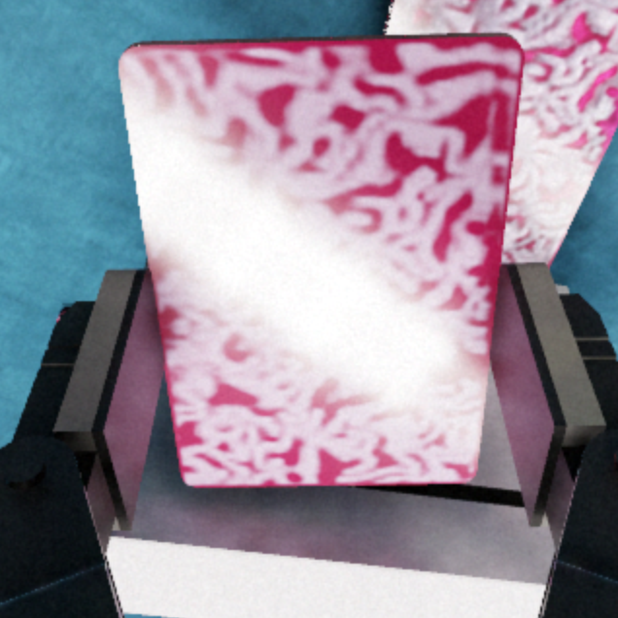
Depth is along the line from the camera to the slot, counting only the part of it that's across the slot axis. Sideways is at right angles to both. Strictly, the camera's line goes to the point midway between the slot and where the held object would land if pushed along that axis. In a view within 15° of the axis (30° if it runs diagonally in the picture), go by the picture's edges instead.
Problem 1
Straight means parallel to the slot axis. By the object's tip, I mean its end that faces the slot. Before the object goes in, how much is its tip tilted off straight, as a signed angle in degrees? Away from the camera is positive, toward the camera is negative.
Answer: -5°
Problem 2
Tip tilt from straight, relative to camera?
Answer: 5° toward the camera.
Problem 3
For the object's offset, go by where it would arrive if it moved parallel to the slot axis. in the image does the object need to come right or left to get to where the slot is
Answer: right
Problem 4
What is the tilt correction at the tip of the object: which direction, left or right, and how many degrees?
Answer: Left, 14°
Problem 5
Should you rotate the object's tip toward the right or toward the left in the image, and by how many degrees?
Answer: Toward the left, 14°
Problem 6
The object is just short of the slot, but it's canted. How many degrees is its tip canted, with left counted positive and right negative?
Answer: -14°
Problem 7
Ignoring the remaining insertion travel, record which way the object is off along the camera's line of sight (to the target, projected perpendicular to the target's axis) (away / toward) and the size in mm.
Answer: Toward, 14.8 mm
